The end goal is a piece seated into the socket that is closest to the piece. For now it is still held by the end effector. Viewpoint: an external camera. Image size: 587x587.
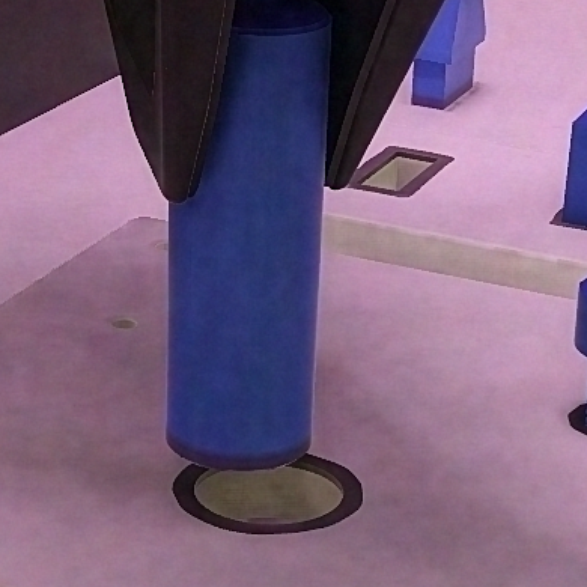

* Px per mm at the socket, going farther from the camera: 3.9

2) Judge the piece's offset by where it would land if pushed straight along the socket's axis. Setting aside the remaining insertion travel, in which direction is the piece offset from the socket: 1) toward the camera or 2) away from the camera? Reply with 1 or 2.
1

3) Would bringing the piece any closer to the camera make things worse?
Yes
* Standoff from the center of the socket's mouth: 8.4 mm
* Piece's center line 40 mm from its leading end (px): [249, 97]
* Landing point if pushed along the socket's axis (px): [237, 507]

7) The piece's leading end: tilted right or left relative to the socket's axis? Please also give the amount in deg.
Left, 1°

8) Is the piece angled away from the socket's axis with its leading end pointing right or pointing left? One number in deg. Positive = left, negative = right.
1

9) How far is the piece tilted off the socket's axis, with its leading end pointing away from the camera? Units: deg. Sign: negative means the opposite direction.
1

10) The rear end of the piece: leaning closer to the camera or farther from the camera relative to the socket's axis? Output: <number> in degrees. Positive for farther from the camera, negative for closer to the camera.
-1
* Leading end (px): [239, 441]
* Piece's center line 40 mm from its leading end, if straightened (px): [246, 93]
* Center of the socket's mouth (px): [269, 490]
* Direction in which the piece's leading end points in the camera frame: [-0.12, 0.87, 0.47]
